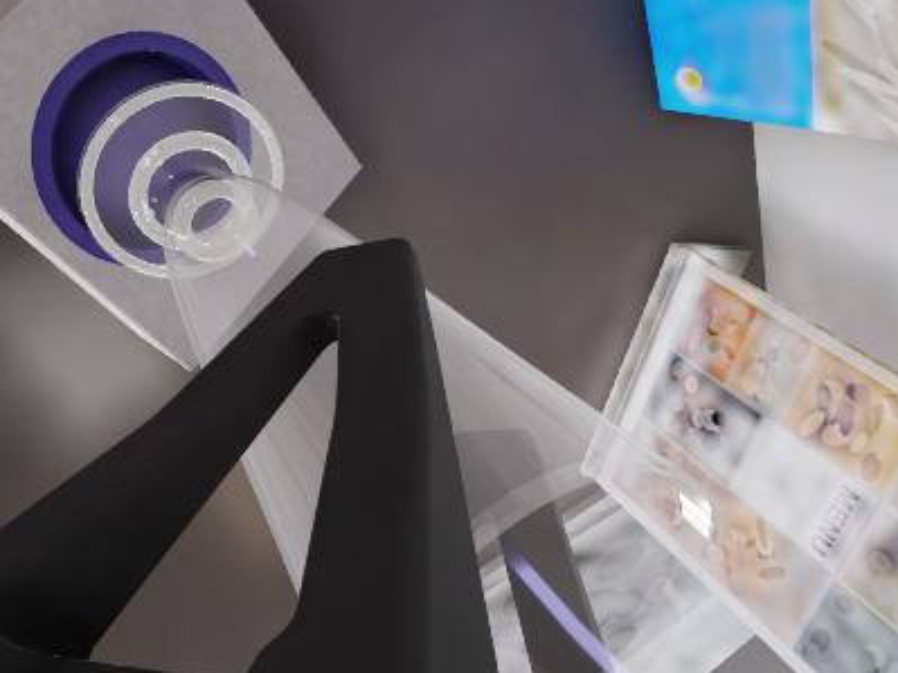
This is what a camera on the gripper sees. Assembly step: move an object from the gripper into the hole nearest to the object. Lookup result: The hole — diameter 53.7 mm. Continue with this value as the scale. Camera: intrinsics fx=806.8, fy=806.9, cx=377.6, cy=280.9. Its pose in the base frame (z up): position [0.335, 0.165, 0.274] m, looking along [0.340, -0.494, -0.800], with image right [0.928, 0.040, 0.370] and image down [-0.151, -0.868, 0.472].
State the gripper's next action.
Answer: Tilt the object's back end 13 degrees up in the image and 8 degrees away from the camera, pivoting on its leading end. Shift the object 4.7 mm up in the image and 1.4 mm towards the camera. Then push it straight in.

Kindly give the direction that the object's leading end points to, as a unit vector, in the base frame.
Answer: [-0.10, -0.02, -0.99]

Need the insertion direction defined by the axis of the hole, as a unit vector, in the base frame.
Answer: [-0.32, -0.16, -0.93]
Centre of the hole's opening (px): (151,153)
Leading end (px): (185,183)
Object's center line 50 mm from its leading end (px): (251,265)
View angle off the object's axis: 25 degrees
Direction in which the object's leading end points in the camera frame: [-0.46, -0.44, 0.77]
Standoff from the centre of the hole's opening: 19.7 mm
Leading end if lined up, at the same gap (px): (186,164)
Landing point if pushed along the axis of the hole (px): (150,171)
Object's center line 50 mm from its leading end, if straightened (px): (299,223)
